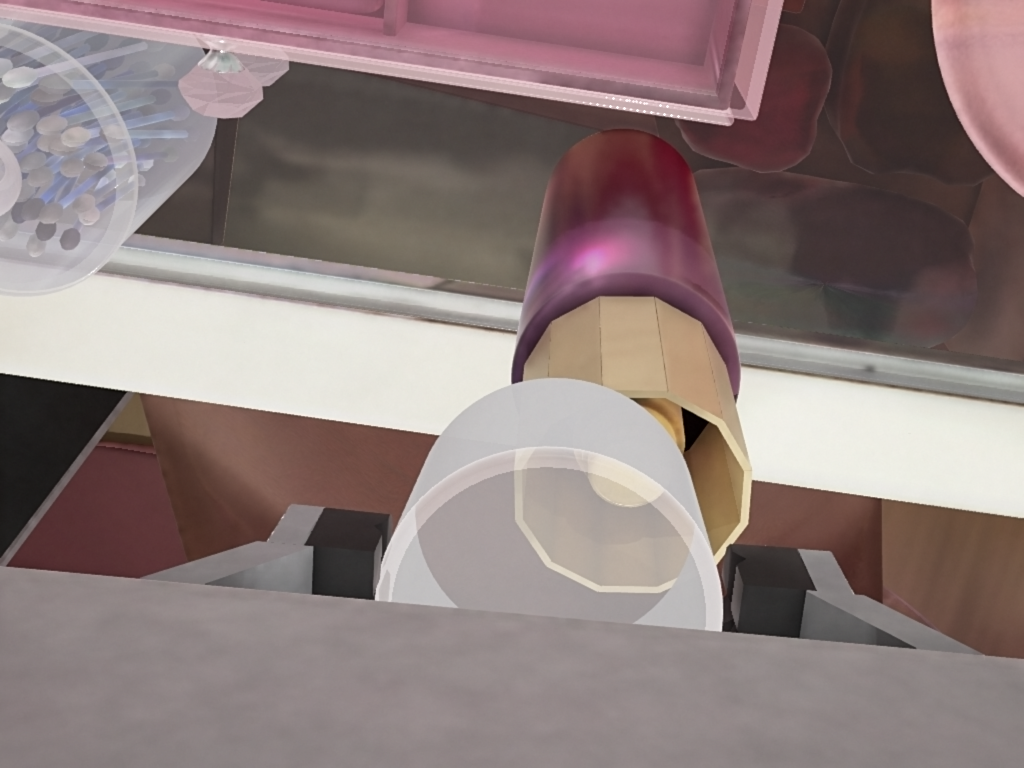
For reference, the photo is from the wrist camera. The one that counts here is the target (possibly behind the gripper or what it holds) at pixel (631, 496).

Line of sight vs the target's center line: 31°
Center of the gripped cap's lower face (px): (554,514)
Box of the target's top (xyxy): [513, 389, 751, 593]
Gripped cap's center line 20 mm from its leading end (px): (553,554)

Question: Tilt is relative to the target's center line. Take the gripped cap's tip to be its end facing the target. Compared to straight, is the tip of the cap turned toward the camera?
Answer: No
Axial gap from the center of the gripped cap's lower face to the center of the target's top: 7 mm
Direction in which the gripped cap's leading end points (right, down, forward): [0.04, -0.21, 0.98]
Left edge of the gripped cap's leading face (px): (415,516)

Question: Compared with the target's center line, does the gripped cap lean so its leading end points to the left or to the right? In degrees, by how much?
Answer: 1° left

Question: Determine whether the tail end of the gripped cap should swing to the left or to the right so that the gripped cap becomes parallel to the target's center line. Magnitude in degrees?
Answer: 1° left
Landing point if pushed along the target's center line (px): (555,494)
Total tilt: 14°
